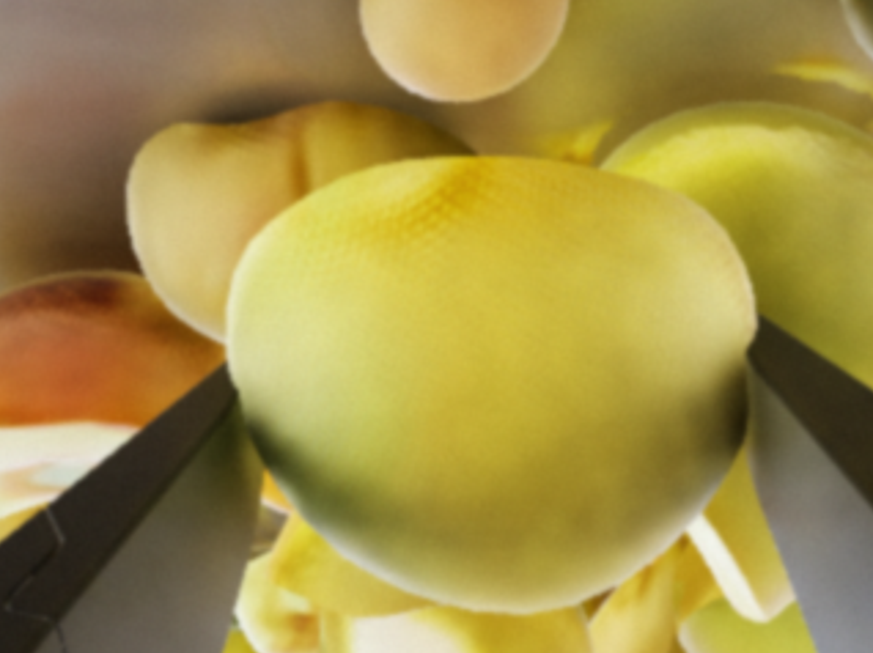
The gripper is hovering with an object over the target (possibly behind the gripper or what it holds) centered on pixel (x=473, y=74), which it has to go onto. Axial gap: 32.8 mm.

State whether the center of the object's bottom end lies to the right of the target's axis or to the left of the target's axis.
Left

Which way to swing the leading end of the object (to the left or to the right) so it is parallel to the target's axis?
Left

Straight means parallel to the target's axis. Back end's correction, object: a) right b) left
a

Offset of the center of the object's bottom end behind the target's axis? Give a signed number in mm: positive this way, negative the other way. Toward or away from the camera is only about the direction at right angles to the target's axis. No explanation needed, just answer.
6.8

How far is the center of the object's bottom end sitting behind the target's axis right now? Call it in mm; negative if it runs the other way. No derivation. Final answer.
6.8

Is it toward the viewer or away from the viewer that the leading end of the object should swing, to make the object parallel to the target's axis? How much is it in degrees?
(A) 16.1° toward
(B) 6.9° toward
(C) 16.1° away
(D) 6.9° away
A

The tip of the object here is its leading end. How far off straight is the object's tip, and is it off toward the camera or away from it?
16.1°, away from the camera

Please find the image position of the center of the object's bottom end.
[489, 323]

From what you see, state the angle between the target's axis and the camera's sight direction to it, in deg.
54.7

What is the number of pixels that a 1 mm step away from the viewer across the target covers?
4.2

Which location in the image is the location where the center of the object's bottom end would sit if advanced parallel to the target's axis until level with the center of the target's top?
[463, 103]

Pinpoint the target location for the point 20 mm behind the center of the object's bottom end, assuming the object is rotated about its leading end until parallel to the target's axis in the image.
[508, 494]

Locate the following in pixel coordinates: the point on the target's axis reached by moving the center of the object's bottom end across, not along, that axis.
[501, 297]
